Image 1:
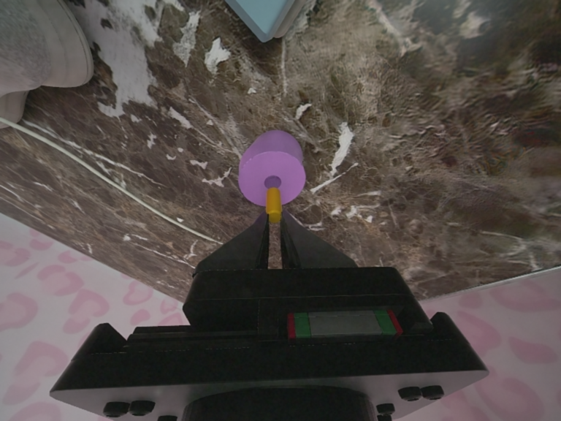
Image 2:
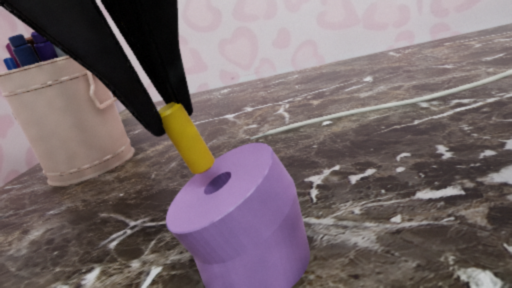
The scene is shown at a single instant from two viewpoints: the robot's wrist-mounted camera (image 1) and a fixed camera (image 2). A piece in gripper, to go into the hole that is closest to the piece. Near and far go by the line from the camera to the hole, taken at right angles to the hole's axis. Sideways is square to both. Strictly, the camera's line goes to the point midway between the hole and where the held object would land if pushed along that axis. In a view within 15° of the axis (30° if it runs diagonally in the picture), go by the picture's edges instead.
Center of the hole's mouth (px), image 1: (272, 182)
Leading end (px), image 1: (273, 192)
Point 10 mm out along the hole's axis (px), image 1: (274, 190)
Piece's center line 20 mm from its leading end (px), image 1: (273, 207)
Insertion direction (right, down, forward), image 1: [-0.13, -0.70, 0.70]
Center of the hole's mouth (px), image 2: (217, 182)
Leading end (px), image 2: (204, 167)
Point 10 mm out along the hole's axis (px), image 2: (204, 166)
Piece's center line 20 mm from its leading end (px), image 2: (181, 131)
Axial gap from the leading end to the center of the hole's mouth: 0.008 m
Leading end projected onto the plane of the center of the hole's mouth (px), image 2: (214, 180)
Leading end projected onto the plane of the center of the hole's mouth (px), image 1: (272, 186)

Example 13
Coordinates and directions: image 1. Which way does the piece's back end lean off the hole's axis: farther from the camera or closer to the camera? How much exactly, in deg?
7° closer

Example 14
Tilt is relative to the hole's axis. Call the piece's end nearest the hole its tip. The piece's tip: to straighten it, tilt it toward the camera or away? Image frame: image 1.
Toward, by 7°.

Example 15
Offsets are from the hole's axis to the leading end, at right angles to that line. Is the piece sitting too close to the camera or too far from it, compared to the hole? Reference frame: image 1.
Too far

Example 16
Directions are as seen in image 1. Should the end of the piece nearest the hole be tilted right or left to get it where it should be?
left

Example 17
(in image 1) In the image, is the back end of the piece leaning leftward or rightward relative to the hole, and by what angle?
Leftward, 4°
